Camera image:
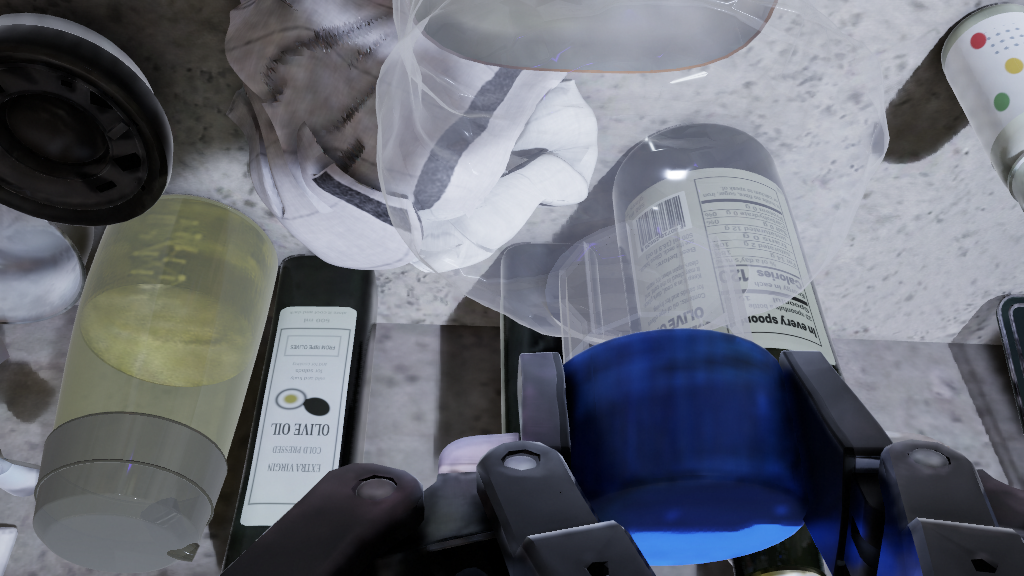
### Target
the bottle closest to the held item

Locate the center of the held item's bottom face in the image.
(663, 386)

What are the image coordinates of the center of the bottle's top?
(658, 370)

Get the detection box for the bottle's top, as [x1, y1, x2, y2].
[563, 310, 753, 422]

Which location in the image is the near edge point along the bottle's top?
(649, 310)

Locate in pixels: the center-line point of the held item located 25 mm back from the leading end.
(678, 520)

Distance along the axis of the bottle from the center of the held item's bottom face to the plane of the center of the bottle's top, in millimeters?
7 mm

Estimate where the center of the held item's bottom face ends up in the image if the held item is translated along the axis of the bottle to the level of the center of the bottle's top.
(658, 353)

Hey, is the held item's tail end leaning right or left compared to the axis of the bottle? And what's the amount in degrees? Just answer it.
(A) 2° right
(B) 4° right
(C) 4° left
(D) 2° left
D

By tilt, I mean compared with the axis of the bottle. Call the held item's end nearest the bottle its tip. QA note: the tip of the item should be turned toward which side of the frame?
Left

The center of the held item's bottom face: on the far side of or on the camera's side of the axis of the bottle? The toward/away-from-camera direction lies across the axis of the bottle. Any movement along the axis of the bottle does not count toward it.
Camera's side

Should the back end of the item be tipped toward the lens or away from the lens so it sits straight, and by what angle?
Toward the lens, 7°
